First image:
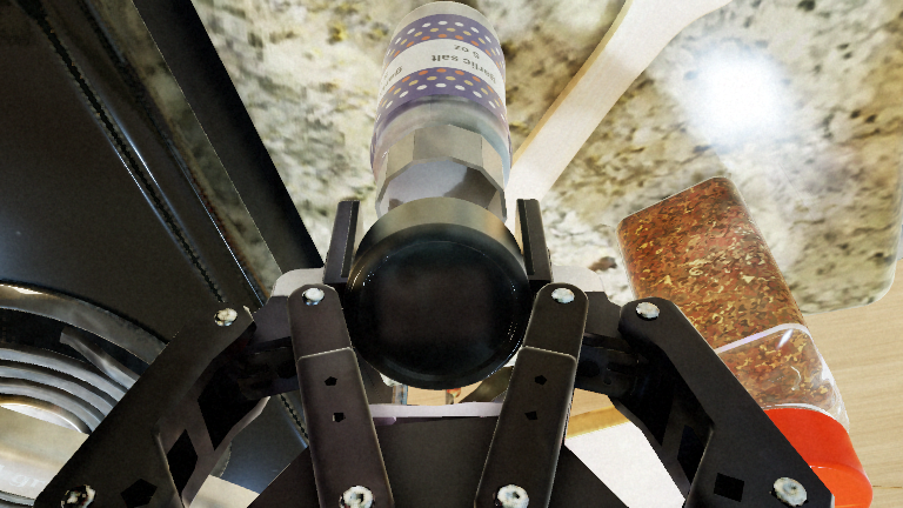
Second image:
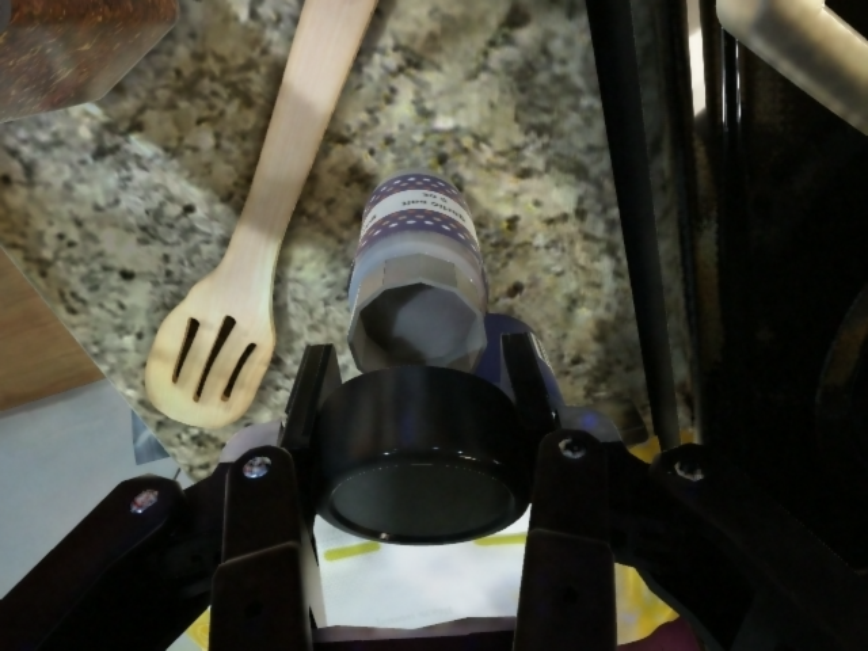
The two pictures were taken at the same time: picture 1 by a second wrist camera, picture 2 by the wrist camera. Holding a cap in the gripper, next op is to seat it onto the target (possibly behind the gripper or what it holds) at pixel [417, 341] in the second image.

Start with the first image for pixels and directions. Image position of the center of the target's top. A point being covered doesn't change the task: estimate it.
(441, 212)
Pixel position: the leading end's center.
(440, 275)
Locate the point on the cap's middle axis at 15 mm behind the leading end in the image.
(439, 301)
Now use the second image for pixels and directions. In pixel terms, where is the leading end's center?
(418, 420)
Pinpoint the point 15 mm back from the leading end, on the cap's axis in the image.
(419, 481)
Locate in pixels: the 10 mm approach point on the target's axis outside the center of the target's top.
(417, 361)
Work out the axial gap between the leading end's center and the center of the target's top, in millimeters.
31
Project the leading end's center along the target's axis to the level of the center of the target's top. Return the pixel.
(417, 348)
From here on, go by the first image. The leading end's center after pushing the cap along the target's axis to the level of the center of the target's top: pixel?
(441, 205)
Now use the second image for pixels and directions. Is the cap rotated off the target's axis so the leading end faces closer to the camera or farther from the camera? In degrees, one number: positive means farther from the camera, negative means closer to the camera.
-17
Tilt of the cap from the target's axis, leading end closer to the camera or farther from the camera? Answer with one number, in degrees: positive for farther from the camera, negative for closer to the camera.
-17
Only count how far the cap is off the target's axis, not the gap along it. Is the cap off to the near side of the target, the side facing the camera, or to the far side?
far
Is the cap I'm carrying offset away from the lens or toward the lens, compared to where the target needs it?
It's offset away from the lens.
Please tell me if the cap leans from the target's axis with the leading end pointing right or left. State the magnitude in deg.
1 degree left
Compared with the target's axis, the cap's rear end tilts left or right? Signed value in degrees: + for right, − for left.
1
